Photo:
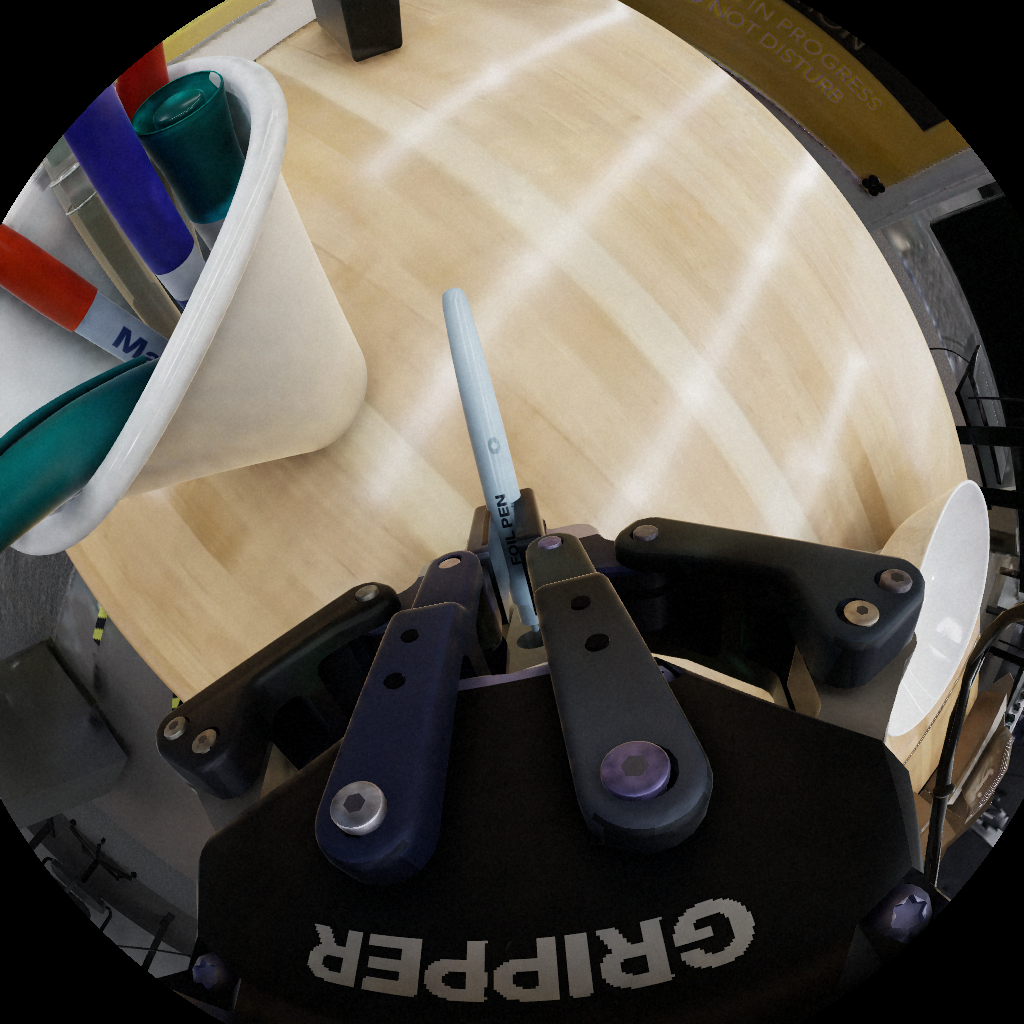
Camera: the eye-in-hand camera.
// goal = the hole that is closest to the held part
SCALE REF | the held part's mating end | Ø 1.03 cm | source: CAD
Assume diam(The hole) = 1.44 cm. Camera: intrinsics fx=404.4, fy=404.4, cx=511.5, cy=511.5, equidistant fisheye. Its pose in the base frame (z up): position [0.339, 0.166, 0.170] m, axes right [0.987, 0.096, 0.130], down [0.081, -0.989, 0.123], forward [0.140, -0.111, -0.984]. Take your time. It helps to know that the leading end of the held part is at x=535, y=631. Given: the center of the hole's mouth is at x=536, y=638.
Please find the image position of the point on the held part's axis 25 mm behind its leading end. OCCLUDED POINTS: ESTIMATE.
x=520, y=569
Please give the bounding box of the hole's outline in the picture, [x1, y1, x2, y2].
[516, 628, 555, 648]
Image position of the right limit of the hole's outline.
x=555, y=633
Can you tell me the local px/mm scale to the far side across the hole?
1.3
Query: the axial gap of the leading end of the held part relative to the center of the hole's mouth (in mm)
4.4
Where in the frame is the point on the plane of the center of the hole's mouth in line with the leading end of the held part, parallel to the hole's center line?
x=538, y=642
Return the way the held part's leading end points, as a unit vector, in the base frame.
[0.34, -0.92, -0.18]
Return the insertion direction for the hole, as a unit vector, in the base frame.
[0.34, -0.94, 0.00]
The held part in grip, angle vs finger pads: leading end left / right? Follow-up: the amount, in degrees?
1° left
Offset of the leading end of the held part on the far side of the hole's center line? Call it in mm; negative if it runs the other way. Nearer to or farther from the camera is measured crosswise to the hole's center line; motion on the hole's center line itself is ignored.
-3.6
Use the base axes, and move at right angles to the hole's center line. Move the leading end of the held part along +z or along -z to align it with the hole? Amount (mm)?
3.6 mm -z
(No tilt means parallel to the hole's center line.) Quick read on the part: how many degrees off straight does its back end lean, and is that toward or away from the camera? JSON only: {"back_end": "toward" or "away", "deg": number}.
{"back_end": "toward", "deg": 10}
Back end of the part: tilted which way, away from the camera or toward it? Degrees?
Toward the camera, 10°
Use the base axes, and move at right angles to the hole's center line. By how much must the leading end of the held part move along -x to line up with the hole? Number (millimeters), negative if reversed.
0.2
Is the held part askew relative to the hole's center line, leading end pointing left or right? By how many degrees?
1° left
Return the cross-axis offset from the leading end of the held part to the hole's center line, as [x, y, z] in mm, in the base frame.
[-0.2, -0.1, -3.6]
